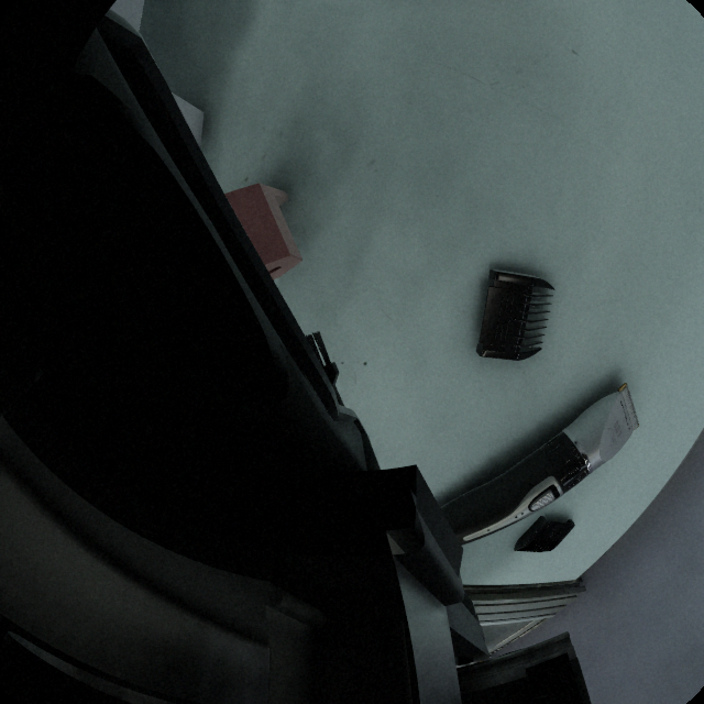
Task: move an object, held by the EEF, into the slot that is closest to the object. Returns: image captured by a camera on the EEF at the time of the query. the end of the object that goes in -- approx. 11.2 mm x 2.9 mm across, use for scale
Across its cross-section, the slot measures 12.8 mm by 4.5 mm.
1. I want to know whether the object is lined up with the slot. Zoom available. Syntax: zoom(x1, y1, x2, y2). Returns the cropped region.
zoom(210, 230, 360, 380)
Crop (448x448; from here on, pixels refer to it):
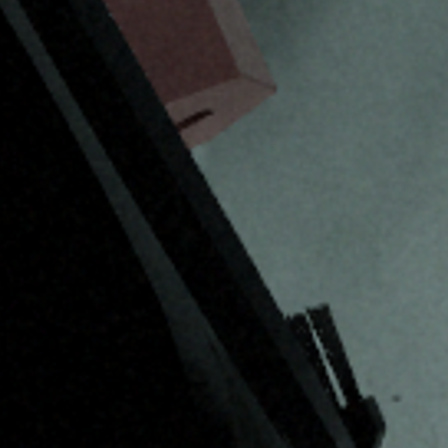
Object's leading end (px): (283, 317)
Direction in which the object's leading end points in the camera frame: [-0.39, -0.92, 0.01]
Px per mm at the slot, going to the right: 7.7
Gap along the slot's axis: 28 mm
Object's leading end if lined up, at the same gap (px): (255, 331)

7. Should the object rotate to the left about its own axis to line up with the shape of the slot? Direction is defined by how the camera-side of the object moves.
No

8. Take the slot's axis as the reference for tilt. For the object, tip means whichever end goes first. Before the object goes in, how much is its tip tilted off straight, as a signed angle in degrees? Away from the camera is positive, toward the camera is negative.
+4.6°

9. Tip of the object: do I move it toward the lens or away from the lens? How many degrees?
Toward the lens, 4.6°

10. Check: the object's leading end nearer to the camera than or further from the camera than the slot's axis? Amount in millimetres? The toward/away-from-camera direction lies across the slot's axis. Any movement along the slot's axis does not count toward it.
9 mm nearer

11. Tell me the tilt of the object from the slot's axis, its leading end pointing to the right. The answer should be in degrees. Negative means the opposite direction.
1.6

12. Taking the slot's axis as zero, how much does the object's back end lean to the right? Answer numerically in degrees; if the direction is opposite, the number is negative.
-1.6
